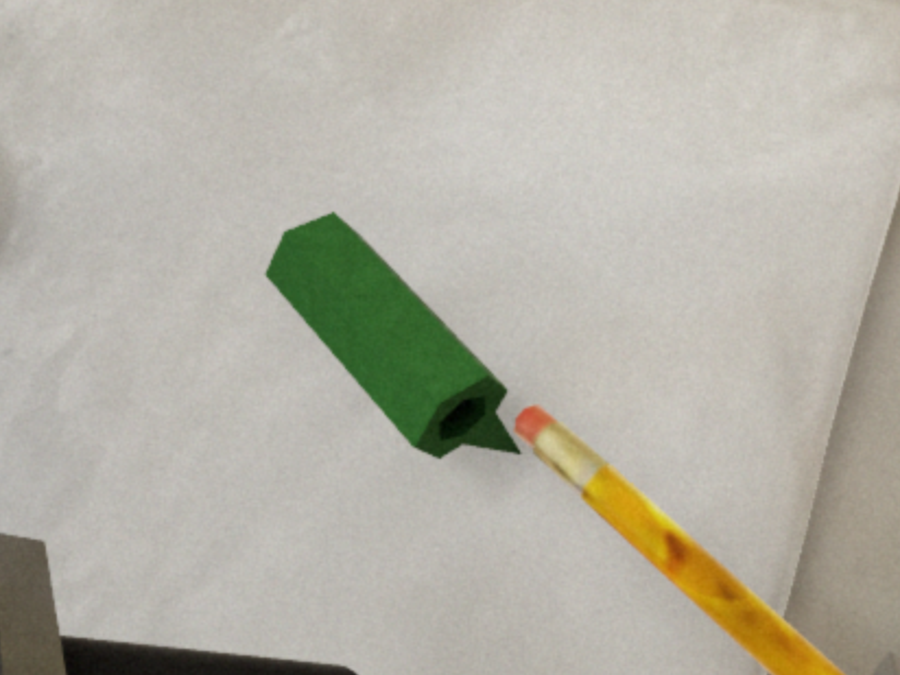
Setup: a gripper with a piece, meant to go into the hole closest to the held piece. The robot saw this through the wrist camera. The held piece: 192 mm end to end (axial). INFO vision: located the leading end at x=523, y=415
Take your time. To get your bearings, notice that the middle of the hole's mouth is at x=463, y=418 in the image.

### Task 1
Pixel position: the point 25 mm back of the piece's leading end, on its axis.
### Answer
x=619, y=503

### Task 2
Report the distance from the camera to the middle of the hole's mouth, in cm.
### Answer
17.2 cm

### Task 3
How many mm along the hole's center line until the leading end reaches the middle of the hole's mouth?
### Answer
8 mm

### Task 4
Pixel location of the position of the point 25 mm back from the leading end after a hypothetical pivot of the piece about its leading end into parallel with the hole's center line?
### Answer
x=612, y=508

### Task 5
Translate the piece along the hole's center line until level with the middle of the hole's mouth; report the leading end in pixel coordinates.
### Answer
x=496, y=386

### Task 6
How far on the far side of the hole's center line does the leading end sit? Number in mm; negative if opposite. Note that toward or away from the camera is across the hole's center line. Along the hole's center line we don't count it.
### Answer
-1

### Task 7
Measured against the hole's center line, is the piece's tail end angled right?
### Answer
yes

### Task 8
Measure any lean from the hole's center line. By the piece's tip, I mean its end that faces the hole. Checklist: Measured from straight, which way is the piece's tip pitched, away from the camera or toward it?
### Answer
The tip is pitched 3° toward the camera.

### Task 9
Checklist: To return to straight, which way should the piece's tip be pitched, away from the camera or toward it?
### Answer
The tip should be pitched 3° away from the camera.

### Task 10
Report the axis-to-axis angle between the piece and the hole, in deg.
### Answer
5°
